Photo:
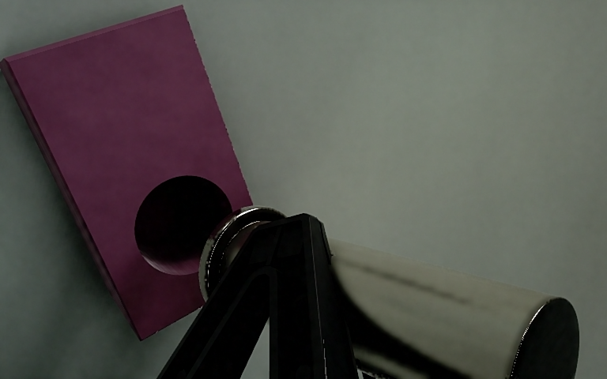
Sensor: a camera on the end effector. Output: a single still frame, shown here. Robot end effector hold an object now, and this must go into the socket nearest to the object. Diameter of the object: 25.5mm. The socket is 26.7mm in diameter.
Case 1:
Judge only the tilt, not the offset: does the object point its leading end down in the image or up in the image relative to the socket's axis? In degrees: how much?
Down, 1.5°
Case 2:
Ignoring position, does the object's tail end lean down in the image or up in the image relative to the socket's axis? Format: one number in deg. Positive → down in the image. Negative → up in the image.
-1.5
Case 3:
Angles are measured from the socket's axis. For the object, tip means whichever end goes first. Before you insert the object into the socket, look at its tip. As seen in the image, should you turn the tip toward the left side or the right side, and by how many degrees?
The right side, 10.9 degrees
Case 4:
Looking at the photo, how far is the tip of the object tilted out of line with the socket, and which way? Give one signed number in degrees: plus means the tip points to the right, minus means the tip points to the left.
-10.9°
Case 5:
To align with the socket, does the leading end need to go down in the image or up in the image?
Up
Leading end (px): [249, 263]
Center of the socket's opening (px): [186, 225]
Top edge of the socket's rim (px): [184, 175]
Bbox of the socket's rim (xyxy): [134, 176, 233, 275]
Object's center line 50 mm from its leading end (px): [449, 337]
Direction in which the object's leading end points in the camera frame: [-0.66, -0.12, 0.74]
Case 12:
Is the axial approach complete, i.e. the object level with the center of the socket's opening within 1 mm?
No
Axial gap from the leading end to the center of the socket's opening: 32.2 mm
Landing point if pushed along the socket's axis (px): [197, 229]
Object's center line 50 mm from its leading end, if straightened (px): [403, 364]
